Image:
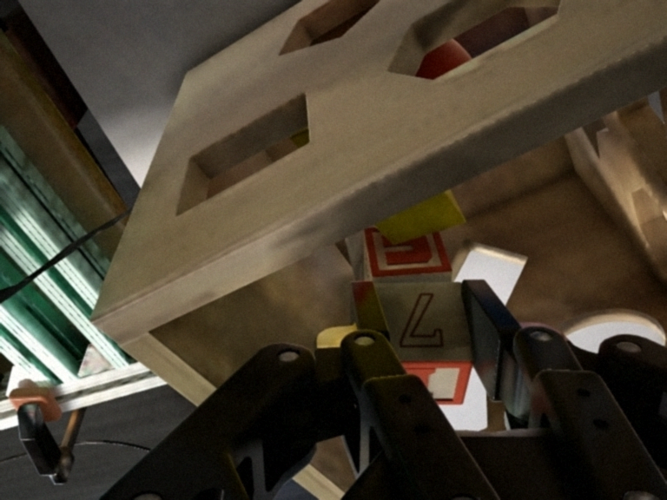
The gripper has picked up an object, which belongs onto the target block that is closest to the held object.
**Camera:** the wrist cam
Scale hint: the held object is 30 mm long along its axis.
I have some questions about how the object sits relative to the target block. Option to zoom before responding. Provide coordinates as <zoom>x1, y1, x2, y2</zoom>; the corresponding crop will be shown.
<zoom>330, 180, 580, 430</zoom>
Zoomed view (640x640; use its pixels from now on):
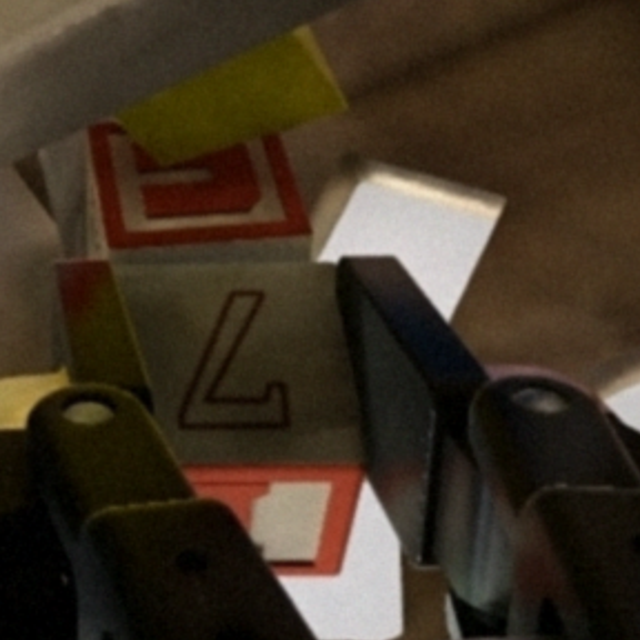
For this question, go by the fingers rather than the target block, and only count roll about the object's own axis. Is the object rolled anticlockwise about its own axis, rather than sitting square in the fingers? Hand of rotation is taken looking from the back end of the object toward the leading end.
yes
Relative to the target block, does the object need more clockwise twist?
Yes.
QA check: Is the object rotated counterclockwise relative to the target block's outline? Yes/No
Yes
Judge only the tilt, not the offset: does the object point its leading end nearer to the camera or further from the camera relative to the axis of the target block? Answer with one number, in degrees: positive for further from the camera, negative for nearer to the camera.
-9
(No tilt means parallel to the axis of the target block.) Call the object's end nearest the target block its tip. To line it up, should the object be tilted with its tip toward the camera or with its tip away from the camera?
Tilt it 9° with its tip away from the camera.
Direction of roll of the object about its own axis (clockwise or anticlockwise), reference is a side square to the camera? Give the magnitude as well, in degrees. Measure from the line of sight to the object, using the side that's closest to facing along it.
5° clockwise
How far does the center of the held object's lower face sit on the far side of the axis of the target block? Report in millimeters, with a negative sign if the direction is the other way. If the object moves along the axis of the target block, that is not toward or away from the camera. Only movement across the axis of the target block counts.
-9.8
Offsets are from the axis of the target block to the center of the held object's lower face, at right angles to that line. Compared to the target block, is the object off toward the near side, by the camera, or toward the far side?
Toward the near side, 9.8 mm.
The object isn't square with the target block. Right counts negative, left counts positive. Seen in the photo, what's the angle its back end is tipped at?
8°
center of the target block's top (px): (206, 315)
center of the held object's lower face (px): (217, 324)
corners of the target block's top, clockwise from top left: (105, 248), (317, 232), (298, 377), (106, 392)
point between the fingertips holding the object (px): (219, 329)
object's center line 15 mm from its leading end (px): (223, 420)
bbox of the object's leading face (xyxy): [105, 257, 339, 383]
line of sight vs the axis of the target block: 46°
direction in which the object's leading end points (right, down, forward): [0.04, -0.76, 0.65]
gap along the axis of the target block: 11.4 mm
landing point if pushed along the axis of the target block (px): (203, 268)
